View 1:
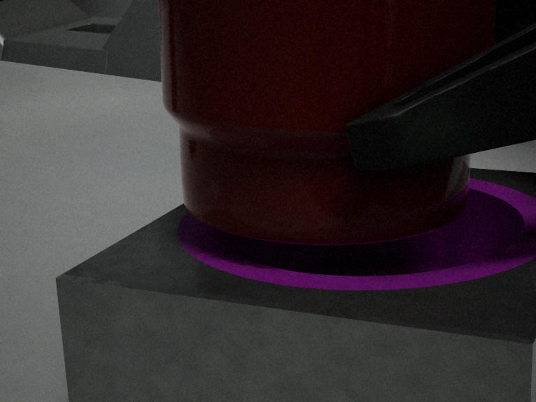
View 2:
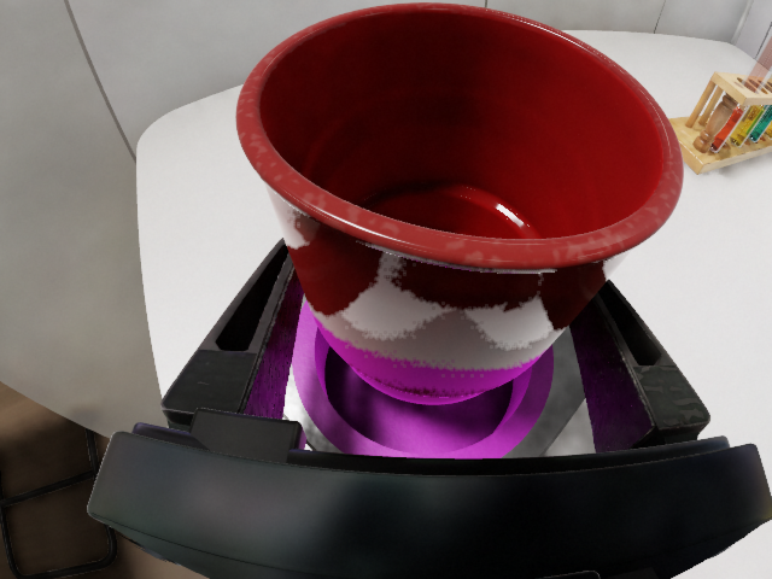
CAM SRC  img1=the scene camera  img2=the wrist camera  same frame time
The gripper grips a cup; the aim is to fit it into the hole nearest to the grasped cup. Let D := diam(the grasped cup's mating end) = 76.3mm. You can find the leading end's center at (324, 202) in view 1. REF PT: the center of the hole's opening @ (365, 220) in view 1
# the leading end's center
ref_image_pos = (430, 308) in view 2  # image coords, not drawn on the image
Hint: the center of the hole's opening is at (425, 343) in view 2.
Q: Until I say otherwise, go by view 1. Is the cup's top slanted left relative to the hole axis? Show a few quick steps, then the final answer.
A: Leading end at (324, 202)
30 mm back along its center line: (325, 80)
If it were straight, that would be at (320, 81)
The difference has a component of 4.5 px right
At about 4.23 px/mm, that's 4.5 / 4.23 = 1.1 mm
Its top leans asin(1.1 / 30) = 2° that way, so its leading end points left
Answer: No

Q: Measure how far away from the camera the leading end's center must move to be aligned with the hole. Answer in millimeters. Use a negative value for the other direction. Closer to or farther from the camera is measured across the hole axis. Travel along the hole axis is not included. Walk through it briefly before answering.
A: View 1: leading end at (324, 202), hole at (365, 220)
View 2: leading end at (430, 308), hole at (425, 343)
Let g be the gap along the axis, d the offset away from view 1's camera, and s the offset to the right in view 1
s ≈ -10.1 mm
In view 1 it looks 4.5 mm out along the axis: 0.95 g + 0.31 d + 0.01 s = 4.5
In view 2 it looks -0.6 mm across the axis (right is positive): 0.98 d - 0.21 s = -0.6
Solving: g = 5.7 mm, d = -2.8 mm
Answer: 2.8

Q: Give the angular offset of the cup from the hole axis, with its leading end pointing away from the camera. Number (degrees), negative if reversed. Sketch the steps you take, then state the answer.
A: If it were straight, the cup would be seen about 73° from end-on
It's seen about 74° from end-on
Its top leans 74 - 73 = 1° farther from the camera, so its leading end points closer to the camera
Answer: -1

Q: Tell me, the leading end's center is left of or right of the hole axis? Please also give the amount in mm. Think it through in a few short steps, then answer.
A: Leading end at (324, 202), hole at (365, 220)
Gap along the axis ≈ 5.7 mm
Pushed straight in, it lands at (324, 224)
Its miss has a component of 40.9 px left
Scale that way ≈ 4.05 px/mm
Offset = 40.9 / 4.05 = 10.1 mm
Answer: Left, 10.1 mm
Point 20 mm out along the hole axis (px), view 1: (364, 141)
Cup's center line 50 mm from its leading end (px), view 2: (448, 212)
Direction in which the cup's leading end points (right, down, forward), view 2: [0.01, 0.51, 0.86]
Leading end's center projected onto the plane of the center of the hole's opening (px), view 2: (429, 316)
